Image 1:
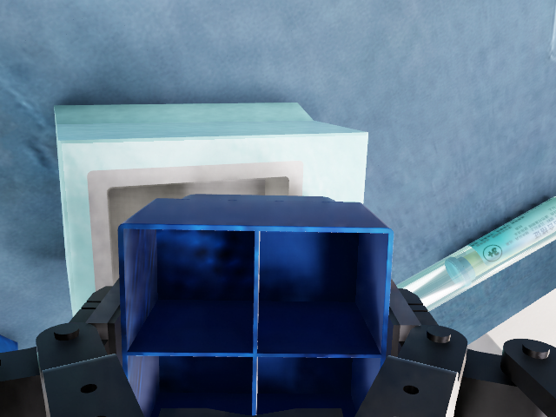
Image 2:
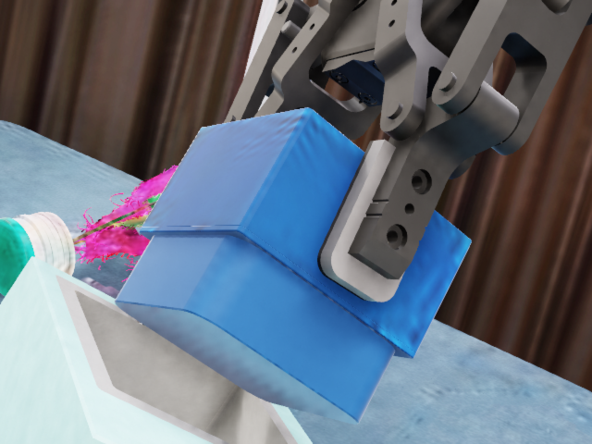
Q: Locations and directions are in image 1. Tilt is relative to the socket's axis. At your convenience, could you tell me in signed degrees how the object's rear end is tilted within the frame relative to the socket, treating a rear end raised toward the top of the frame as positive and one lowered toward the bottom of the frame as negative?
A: +6°
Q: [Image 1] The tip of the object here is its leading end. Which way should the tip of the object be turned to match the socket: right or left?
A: Left
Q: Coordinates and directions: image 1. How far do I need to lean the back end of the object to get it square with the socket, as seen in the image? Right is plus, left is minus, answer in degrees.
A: 22°
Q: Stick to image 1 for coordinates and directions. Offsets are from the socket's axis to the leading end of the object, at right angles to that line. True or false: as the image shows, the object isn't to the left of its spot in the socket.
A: True
